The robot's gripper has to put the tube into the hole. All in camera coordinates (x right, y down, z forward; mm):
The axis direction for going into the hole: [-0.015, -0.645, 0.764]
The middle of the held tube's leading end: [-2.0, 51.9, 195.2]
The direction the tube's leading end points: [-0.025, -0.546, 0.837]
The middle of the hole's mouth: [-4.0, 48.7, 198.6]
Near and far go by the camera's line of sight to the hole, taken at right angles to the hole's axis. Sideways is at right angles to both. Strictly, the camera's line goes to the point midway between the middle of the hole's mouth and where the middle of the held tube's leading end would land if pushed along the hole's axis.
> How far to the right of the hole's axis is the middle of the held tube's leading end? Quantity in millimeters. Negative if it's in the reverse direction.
+2
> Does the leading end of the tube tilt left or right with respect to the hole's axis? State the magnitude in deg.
Left, 1 degree
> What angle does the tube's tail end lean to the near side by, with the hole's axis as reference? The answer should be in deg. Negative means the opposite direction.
+7
